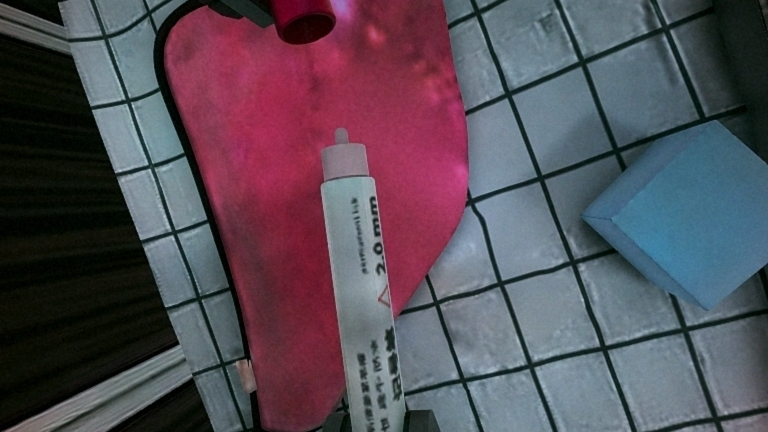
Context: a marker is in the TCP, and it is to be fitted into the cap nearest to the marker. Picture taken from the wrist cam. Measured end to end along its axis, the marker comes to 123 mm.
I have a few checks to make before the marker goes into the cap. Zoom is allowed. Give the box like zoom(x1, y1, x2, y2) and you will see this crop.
zoom(190, 0, 590, 400)
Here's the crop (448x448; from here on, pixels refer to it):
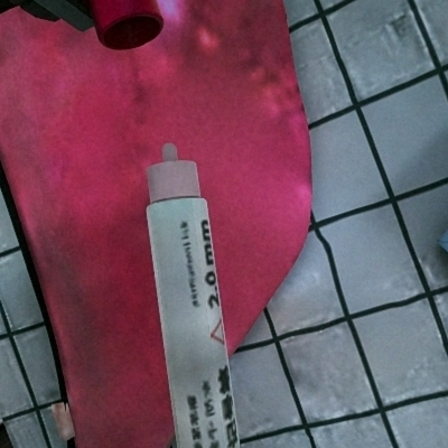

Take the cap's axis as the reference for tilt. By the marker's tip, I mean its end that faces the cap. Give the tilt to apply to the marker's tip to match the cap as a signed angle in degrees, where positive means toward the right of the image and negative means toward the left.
-10°

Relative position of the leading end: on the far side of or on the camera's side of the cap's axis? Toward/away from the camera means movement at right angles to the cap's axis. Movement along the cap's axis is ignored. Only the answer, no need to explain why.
far side

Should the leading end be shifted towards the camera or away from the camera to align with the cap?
towards

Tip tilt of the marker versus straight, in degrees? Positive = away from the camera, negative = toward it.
+2°
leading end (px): [168, 143]
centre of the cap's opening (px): [132, 33]
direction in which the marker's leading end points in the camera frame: [-0.14, -0.99, 0.04]
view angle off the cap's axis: 63 degrees

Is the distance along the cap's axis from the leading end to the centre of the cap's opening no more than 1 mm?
no
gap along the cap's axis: 26.7 mm
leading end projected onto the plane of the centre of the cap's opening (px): [135, 41]
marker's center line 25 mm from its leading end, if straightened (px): [199, 238]
